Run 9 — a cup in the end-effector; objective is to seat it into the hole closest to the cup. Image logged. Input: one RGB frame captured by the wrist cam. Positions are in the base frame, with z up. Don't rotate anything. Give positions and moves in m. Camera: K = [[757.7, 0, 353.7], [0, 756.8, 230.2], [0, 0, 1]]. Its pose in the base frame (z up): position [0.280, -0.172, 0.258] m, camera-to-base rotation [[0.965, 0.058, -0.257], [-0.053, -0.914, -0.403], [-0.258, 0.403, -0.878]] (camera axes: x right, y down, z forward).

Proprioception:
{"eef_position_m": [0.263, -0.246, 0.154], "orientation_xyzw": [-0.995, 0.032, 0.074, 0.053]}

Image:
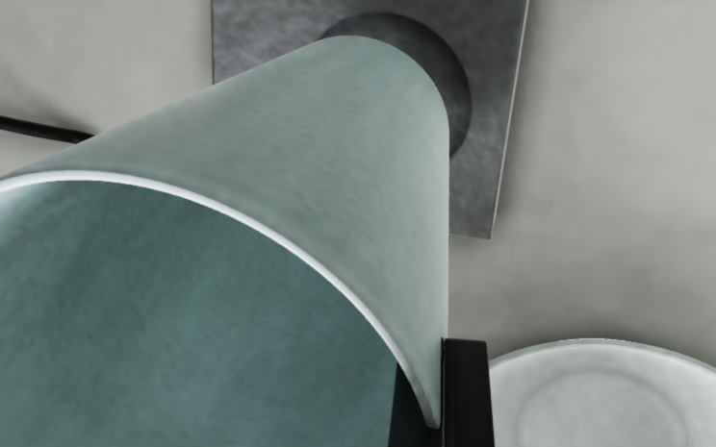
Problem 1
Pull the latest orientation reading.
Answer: [-0.995, 0.032, 0.074, 0.053]
